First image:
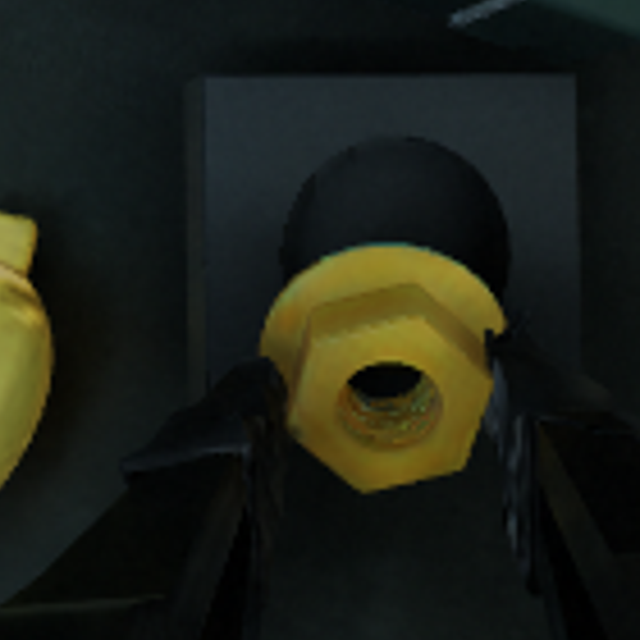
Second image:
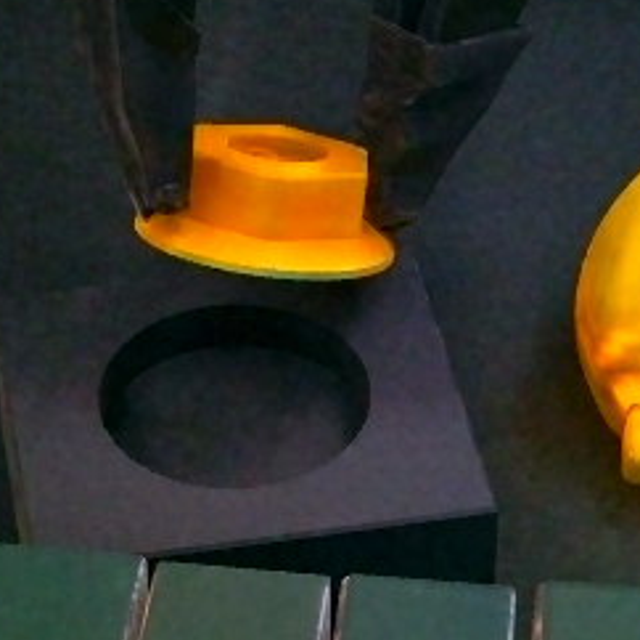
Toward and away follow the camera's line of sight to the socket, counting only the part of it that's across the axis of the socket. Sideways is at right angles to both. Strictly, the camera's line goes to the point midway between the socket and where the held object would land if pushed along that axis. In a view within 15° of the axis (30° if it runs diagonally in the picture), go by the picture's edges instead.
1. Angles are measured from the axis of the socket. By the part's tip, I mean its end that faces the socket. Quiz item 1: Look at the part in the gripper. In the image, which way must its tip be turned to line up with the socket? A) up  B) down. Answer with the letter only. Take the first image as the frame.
B
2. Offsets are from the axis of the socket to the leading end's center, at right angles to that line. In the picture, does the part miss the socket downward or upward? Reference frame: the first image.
It misses downward in the picture.
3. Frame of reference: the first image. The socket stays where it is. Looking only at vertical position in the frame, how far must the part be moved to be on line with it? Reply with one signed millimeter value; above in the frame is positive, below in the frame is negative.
+14.0 mm
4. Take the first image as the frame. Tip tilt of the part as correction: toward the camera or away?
As correction, the tip should be tilted 2° toward the camera.
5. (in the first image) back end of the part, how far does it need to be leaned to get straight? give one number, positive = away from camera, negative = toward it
+2°
